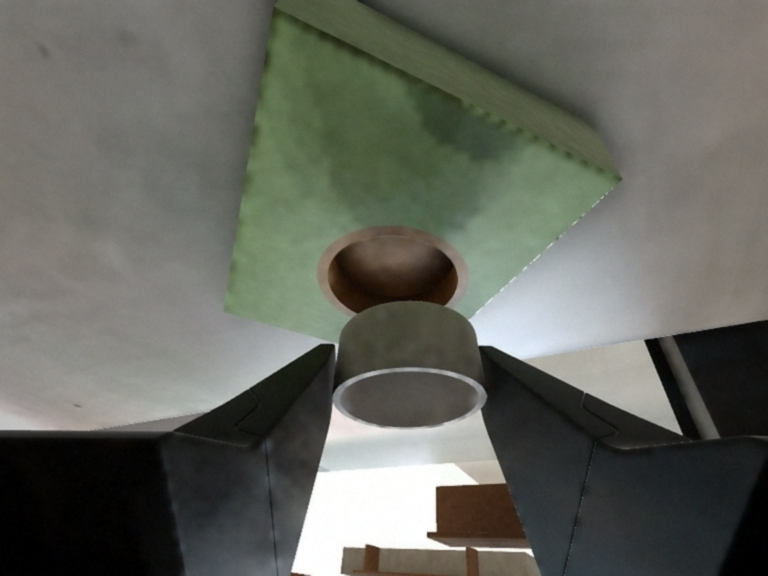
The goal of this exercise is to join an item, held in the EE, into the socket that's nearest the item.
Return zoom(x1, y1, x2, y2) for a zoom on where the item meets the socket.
zoom(290, 160, 570, 440)
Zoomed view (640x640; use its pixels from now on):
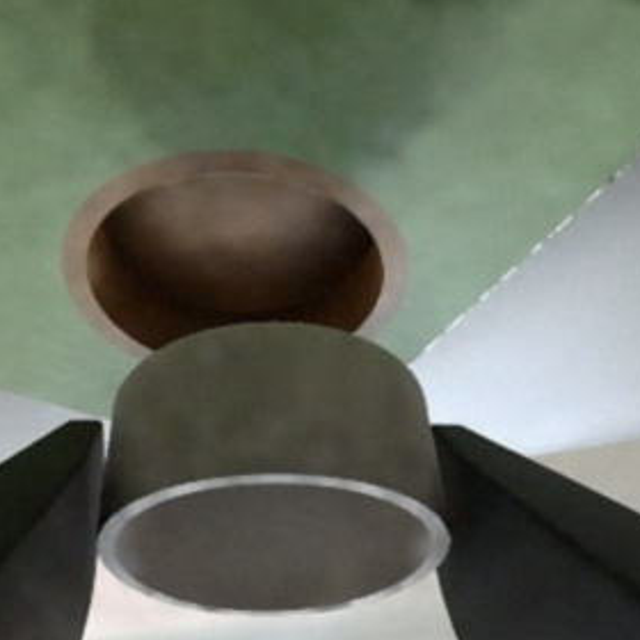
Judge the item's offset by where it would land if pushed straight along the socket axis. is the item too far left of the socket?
no
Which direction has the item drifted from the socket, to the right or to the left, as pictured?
It has drifted to the right.
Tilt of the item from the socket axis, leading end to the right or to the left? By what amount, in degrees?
3° left
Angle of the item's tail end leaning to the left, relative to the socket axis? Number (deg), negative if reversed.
-3
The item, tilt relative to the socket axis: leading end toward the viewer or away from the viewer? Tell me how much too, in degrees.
1° toward
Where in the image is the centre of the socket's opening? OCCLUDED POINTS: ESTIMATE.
(234,284)
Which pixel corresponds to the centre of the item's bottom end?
(268,404)
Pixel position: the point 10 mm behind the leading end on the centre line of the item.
(270,478)
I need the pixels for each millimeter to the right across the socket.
7.2
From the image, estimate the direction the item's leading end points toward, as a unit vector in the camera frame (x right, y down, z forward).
[0.02, -0.78, 0.62]
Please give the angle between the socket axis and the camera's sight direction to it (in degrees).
50
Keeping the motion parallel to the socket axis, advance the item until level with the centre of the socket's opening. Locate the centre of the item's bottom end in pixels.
(273,286)
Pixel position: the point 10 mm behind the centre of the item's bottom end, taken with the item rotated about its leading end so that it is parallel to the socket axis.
(265,477)
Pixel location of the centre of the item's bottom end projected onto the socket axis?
(224,402)
